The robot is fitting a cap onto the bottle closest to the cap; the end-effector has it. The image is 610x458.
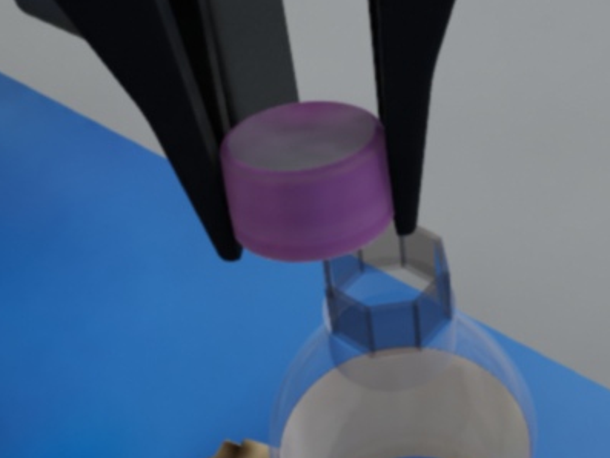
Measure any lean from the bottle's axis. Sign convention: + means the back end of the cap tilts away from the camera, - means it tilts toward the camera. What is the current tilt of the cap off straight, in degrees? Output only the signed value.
+11
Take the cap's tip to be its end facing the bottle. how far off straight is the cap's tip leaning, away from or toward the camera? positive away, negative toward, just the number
-11°
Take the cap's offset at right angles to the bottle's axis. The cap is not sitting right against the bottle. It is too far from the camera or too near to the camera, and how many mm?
Too far from the camera, by 6 mm.
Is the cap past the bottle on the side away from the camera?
Yes
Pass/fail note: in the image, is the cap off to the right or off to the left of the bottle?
Off to the left
